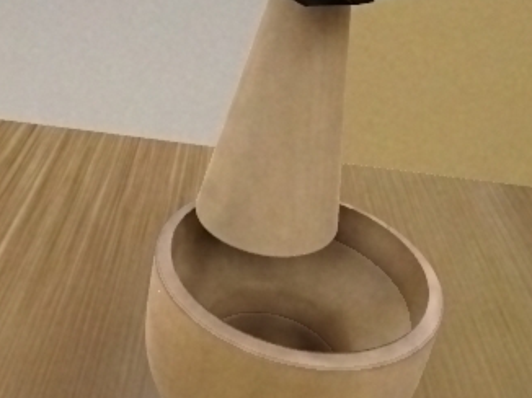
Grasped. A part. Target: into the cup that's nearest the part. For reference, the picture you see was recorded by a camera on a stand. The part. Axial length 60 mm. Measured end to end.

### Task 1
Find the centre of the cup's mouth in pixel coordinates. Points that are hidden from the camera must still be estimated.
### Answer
x=295, y=260
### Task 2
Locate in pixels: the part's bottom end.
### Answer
x=265, y=214
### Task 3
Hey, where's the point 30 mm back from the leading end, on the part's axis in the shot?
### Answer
x=298, y=52
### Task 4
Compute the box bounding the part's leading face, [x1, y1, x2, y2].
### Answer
[195, 178, 337, 257]
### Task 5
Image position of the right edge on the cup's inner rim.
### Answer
x=428, y=292
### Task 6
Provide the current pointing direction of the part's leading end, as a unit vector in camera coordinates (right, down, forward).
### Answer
[-0.04, 0.82, 0.57]
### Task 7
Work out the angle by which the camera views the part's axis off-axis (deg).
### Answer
57.0°
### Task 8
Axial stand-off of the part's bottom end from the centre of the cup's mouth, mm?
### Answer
2.8 mm
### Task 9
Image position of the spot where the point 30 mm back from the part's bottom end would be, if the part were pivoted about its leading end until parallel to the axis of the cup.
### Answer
x=300, y=53
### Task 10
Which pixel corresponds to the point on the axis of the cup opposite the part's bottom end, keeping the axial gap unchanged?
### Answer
x=298, y=247
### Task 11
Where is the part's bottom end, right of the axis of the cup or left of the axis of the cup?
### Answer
left
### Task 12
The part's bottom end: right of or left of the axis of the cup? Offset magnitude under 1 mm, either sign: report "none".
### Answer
left
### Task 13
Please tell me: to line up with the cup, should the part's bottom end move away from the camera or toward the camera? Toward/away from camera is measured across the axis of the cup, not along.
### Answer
toward
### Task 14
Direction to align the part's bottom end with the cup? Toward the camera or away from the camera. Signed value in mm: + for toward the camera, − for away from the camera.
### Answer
7.5
